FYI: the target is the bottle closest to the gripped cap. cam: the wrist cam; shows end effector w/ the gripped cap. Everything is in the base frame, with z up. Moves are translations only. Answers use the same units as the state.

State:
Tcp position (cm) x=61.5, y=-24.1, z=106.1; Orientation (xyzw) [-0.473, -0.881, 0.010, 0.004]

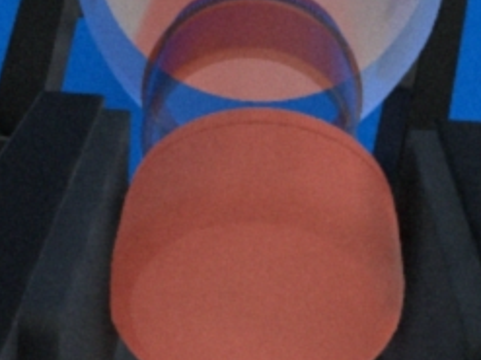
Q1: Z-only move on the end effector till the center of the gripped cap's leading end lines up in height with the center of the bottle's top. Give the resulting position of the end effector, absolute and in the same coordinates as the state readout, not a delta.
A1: x=61.5, y=-24.1, z=105.5
